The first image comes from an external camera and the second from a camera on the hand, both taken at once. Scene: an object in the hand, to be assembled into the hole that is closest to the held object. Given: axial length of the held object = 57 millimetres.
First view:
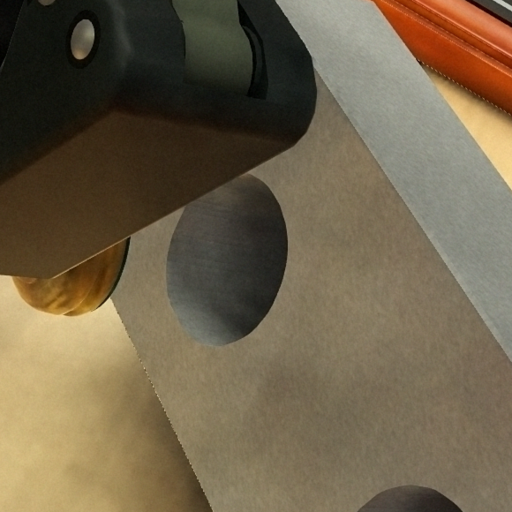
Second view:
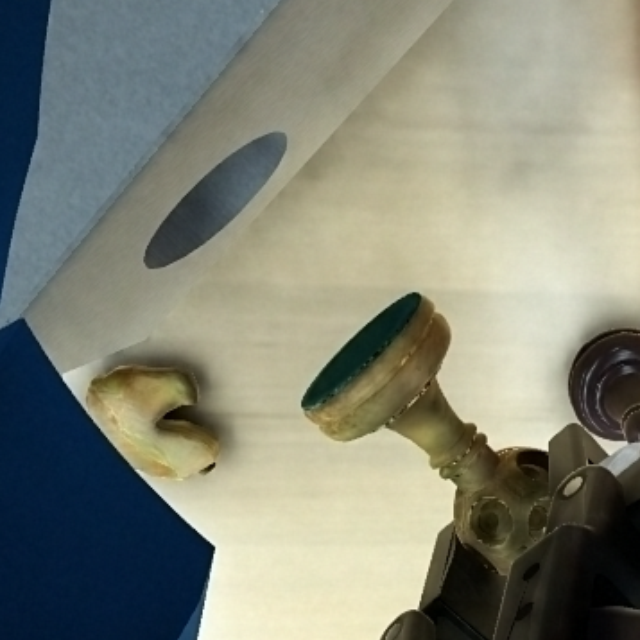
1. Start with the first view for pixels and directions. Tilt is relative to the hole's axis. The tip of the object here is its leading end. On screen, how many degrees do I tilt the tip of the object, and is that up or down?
6°, down

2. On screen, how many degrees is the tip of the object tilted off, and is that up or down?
6°, up

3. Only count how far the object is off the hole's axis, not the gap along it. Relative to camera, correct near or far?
Far

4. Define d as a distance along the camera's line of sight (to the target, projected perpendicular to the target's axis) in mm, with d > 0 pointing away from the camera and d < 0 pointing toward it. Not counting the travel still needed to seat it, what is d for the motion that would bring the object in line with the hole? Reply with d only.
2

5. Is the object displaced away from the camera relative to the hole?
No

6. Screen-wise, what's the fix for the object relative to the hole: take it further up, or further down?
Take it further down on the screen.

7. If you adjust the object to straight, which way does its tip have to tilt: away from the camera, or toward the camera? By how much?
Away from the camera, 9 degrees

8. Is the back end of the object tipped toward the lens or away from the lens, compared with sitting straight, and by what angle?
Away from the lens, 9°
